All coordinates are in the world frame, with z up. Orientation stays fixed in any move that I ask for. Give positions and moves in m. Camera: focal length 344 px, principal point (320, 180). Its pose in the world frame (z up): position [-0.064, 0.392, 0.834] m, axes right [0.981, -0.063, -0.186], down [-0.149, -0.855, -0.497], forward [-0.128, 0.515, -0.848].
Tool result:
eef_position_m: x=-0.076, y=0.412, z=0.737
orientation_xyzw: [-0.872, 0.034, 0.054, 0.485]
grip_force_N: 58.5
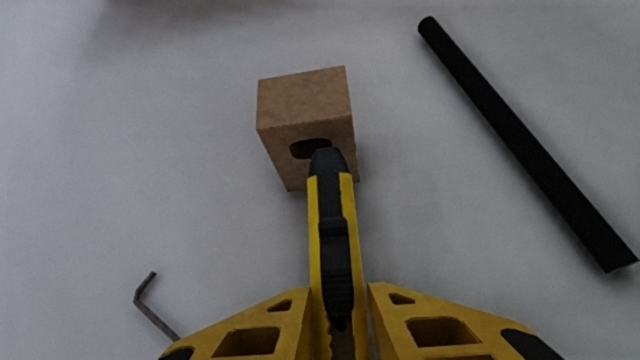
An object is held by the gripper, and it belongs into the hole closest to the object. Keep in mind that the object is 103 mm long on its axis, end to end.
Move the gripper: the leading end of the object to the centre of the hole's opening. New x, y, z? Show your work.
Now at x=-0.076, y=0.412, z=0.737
Move by x=-0.007, y=0.007, z=-0.006
x: -0.076 - 0.007 = -0.083
y: 0.412 + 0.007 = 0.419
z: 0.737 - 0.006 = 0.731
Answer: x=-0.083, y=0.419, z=0.731
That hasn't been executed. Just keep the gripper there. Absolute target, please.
x=-0.076, y=0.412, z=0.737
